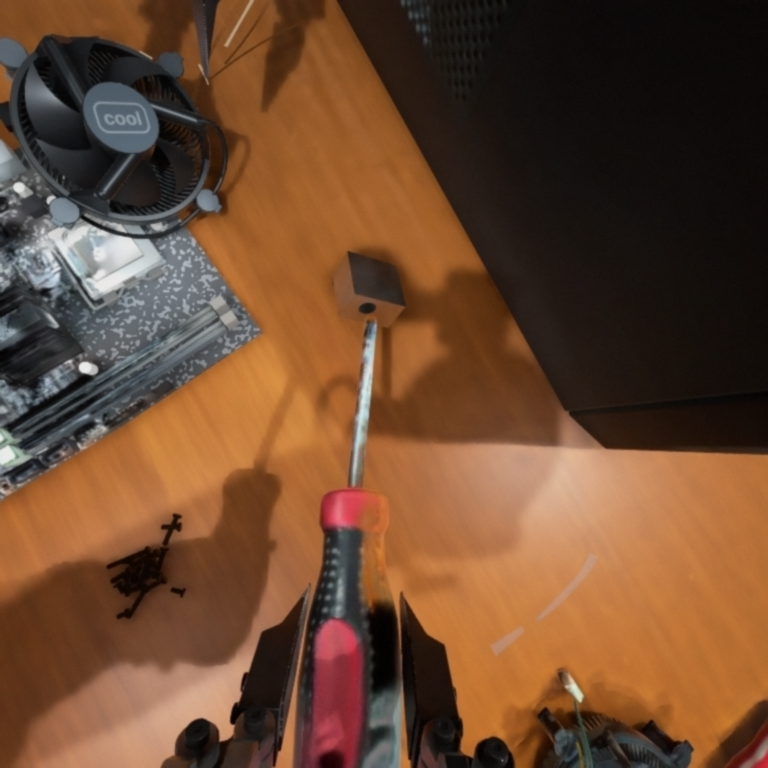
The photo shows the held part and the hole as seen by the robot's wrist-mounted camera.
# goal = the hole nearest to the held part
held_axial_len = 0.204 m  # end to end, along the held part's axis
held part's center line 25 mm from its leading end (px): (369, 357)
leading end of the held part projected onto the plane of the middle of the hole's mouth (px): (366, 292)
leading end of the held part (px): (370, 317)

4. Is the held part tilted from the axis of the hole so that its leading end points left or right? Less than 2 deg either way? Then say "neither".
right

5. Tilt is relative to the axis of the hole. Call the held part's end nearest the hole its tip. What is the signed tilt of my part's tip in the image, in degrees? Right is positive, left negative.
10.4°

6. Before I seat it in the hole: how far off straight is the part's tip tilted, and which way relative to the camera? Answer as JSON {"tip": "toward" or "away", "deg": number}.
{"tip": "toward", "deg": 2.4}

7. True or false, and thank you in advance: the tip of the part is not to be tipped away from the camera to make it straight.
False

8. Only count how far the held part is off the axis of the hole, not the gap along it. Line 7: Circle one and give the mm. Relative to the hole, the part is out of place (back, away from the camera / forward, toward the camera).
Forward, toward the camera, 13.6 mm

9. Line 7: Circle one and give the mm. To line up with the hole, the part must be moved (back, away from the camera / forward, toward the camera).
Back, away from the camera, 13.6 mm
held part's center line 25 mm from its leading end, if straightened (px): (377, 355)
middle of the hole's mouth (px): (367, 308)
